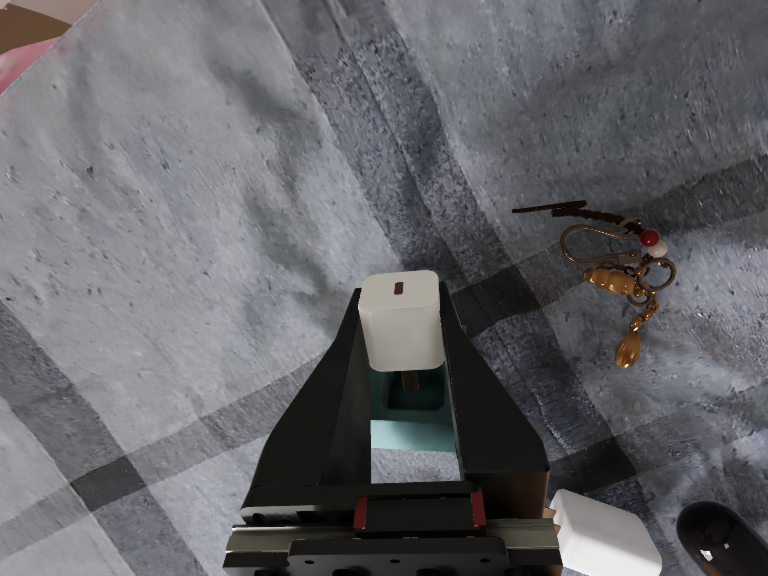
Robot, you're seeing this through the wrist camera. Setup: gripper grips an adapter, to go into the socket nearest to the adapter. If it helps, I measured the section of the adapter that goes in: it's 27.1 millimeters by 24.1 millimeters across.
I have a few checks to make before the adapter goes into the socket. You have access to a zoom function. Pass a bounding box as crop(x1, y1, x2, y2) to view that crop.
crop(320, 270, 590, 540)
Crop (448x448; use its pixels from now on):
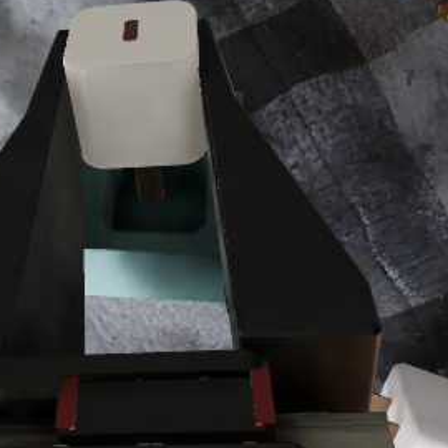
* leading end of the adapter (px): (152, 180)
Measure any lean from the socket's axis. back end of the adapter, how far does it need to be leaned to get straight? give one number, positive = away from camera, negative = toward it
-14°
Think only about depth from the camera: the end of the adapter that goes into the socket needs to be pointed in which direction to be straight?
Away from the camera
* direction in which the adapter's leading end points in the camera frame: [0.14, 0.85, 0.51]
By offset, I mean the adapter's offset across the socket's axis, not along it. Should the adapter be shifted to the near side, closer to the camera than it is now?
No
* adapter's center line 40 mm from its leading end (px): (133, 48)
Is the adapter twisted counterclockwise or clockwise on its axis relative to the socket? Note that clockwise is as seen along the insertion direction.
counterclockwise
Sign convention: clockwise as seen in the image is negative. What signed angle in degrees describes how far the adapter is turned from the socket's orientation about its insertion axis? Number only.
4
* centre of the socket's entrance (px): (155, 190)
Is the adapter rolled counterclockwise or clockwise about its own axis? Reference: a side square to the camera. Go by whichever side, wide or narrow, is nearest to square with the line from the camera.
clockwise
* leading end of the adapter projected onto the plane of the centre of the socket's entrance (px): (158, 216)
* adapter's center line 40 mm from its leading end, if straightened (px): (134, 77)
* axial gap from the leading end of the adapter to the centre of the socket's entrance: 17 mm
